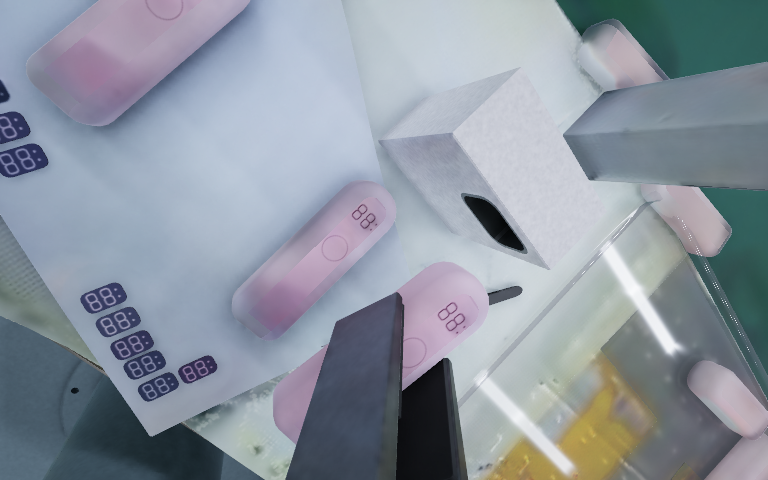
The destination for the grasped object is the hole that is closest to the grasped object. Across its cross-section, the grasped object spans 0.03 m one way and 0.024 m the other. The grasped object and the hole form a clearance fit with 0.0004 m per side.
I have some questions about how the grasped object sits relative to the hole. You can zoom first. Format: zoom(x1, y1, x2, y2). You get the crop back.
zoom(230, 60, 650, 480)
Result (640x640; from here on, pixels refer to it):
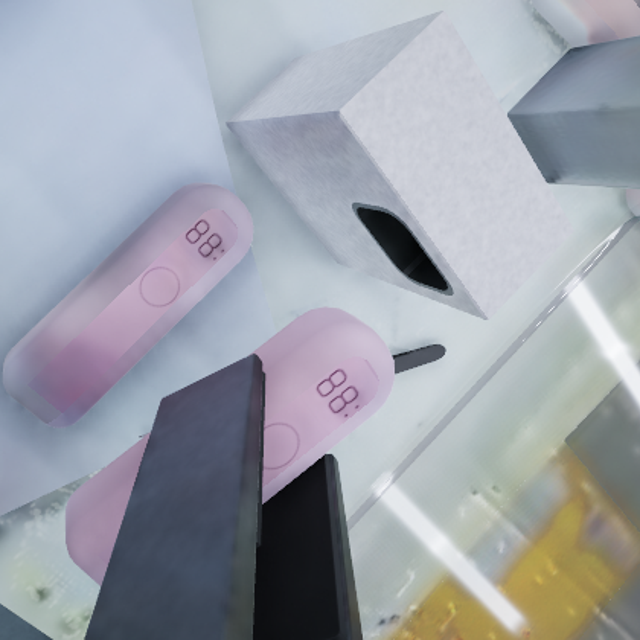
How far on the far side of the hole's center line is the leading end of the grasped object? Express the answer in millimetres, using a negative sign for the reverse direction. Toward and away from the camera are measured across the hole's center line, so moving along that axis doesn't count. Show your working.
Leading end at (373,334), hole at (401,248)
Gap along the axis ≈ 23.7 mm
Pushed straight in, it lands at (432,274)
Its miss has a component of 1.6 px nearer to the camera
Scale that way ≈ 1.12 px/mm
Offset = 1.6 / 1.12 = 1.4 mm
Final answer: -1.4
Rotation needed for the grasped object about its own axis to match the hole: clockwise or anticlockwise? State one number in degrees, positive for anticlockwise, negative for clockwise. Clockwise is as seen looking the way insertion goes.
+1
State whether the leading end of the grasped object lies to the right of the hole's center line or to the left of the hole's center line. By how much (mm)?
Right, 11.2 mm
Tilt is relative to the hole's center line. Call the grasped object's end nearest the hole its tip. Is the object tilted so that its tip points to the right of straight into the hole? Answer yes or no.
yes
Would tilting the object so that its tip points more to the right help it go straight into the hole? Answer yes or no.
no
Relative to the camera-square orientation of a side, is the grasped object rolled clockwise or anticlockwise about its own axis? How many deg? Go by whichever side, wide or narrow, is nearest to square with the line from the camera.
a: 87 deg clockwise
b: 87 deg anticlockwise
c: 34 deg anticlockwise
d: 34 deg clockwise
d
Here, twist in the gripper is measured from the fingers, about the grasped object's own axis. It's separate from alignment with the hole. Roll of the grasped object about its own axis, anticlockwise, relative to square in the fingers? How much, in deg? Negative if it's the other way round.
0
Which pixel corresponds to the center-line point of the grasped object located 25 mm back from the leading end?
(302,390)
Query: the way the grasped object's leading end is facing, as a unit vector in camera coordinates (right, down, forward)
[0.79, -0.61, 0.07]
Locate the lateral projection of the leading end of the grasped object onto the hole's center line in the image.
(343,306)
